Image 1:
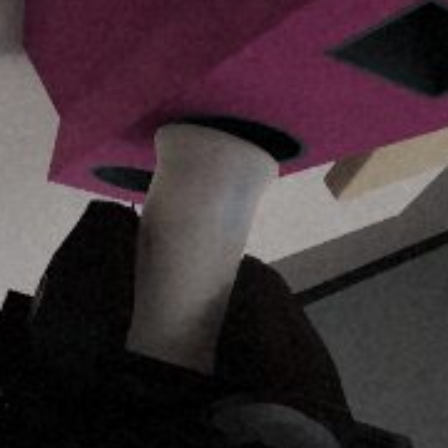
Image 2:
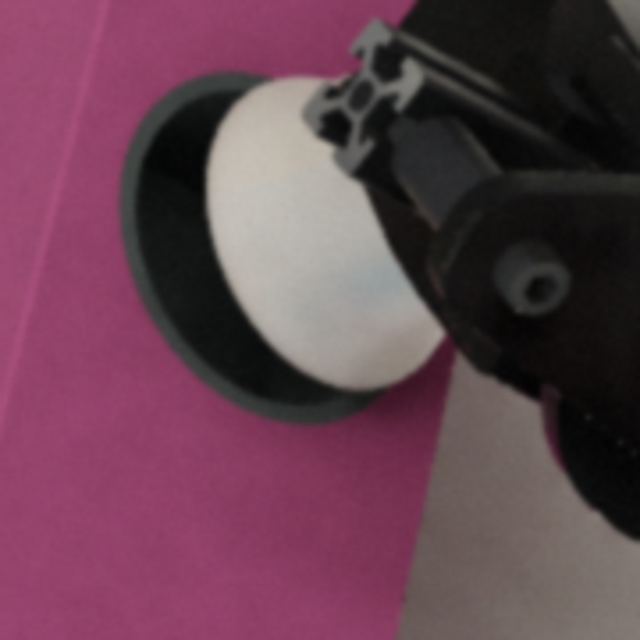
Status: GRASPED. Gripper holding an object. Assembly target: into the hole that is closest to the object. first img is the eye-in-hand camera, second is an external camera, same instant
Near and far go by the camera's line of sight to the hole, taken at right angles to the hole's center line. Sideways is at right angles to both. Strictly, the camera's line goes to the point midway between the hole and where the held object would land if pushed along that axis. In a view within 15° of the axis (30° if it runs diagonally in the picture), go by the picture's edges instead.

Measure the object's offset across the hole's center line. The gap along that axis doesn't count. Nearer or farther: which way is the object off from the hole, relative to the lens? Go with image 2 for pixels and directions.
Farther

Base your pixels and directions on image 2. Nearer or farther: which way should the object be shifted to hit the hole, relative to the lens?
Nearer

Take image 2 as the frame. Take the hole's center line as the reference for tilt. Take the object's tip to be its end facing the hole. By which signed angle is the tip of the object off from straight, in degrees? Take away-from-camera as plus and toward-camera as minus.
-7°

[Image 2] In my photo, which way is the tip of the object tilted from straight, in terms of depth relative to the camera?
Toward the camera

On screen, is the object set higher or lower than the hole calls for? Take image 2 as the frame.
lower

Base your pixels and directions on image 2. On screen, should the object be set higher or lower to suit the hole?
higher

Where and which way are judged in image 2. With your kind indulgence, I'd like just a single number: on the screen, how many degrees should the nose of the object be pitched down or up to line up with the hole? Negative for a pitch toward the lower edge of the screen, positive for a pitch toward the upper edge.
-3°
